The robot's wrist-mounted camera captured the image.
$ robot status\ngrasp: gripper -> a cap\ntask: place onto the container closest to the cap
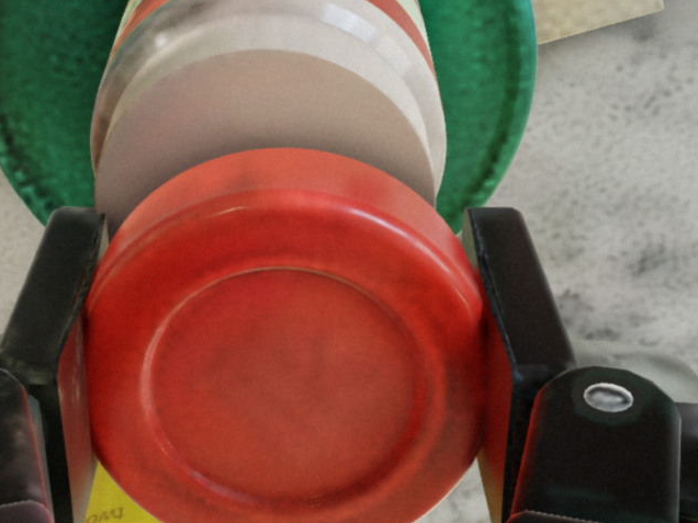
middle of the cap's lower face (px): (284, 326)
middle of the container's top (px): (264, 207)
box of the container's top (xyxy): [93, 48, 437, 349]
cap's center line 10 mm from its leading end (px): (282, 373)
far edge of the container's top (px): (259, 351)
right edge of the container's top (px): (438, 213)
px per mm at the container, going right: 8.7
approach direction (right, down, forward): [0.06, -0.41, 0.91]
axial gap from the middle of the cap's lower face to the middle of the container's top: 9.0 mm
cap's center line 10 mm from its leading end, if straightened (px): (283, 378)
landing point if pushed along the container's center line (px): (285, 283)
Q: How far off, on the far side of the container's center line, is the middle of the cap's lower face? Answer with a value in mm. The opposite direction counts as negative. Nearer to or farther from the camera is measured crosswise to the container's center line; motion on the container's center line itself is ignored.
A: 10.2
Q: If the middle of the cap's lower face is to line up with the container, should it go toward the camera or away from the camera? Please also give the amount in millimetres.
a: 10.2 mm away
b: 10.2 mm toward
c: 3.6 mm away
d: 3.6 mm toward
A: b
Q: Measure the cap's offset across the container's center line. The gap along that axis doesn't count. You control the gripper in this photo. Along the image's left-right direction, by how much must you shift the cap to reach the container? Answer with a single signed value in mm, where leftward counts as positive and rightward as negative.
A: +2.8 mm
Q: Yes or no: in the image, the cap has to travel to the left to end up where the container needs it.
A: Yes
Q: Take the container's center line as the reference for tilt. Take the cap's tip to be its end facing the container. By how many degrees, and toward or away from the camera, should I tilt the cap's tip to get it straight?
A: 4 degrees, toward the camera.
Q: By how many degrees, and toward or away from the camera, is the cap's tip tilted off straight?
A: 4 degrees, away from the camera.
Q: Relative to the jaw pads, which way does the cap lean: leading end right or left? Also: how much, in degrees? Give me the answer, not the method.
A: right, 1°
